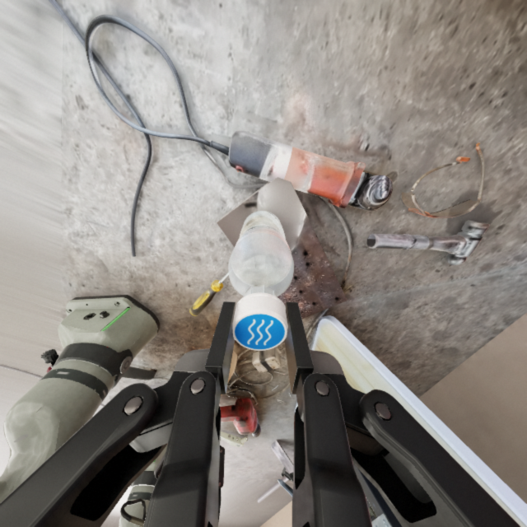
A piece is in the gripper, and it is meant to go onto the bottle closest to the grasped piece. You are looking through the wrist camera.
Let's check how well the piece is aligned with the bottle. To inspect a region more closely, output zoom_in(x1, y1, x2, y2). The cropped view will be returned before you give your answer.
zoom_in(220, 240, 340, 360)
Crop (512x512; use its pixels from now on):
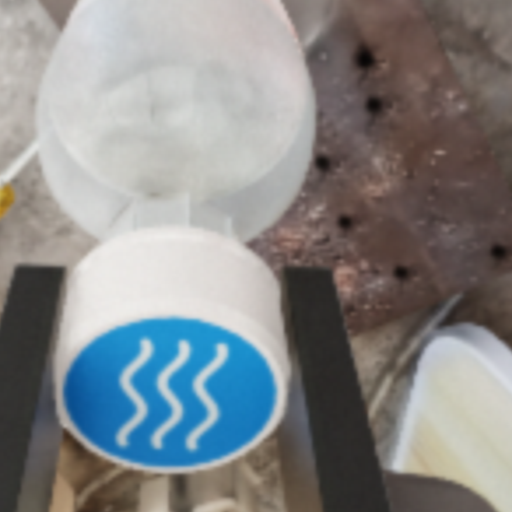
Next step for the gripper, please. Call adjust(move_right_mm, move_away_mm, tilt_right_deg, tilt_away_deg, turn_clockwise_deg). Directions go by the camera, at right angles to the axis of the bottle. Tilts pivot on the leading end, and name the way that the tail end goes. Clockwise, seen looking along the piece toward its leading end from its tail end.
adjust(-0.3, 16.9, 0, 0, 0)
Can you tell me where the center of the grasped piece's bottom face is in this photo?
(172, 316)
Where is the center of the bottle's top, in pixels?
(171, 279)
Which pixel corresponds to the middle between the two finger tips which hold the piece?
(171, 320)
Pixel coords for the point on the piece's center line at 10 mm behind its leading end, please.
(171, 372)
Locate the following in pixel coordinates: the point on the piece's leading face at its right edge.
(284, 318)
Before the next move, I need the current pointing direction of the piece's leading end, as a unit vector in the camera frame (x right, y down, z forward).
[0.00, -0.46, 0.89]
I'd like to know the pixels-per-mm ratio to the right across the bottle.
5.4
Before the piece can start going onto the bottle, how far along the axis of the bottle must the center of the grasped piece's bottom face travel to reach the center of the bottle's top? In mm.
28 mm
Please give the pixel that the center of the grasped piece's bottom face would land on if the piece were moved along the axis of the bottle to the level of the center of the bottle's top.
(174, 204)
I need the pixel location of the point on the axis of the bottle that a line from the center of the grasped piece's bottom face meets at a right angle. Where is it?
(168, 401)
